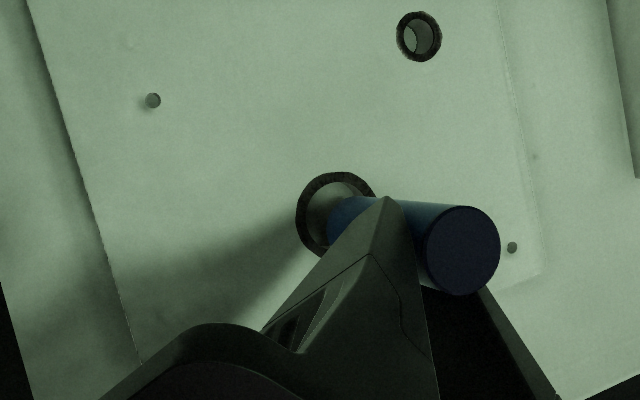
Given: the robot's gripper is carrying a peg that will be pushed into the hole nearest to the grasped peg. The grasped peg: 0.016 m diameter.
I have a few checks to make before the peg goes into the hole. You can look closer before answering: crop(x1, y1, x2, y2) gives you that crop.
crop(320, 120, 540, 340)
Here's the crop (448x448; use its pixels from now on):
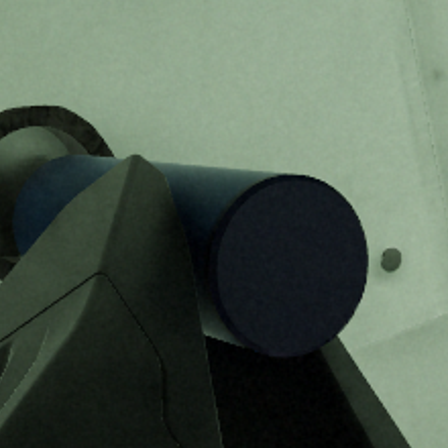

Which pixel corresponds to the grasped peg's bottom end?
(73, 220)

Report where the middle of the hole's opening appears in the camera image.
(38, 196)

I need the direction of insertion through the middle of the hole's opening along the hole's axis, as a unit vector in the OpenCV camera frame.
[-0.33, -0.09, 0.94]

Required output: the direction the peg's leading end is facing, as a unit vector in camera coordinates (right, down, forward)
[-0.33, -0.04, 0.94]

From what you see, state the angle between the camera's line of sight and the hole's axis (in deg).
22°

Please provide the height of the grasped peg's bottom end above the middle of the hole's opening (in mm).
2 mm

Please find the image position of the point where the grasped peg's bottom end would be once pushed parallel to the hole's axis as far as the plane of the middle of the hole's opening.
(66, 218)

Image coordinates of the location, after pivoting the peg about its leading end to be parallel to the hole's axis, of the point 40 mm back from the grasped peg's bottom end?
(237, 275)

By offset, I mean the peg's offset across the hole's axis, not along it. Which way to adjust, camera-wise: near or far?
Near.

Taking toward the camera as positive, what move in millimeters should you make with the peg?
4 mm

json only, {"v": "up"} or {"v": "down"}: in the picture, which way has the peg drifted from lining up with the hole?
{"v": "down"}

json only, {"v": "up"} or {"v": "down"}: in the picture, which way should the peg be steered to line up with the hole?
{"v": "up"}

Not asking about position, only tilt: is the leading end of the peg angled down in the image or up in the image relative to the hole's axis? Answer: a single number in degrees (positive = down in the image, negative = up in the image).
+3
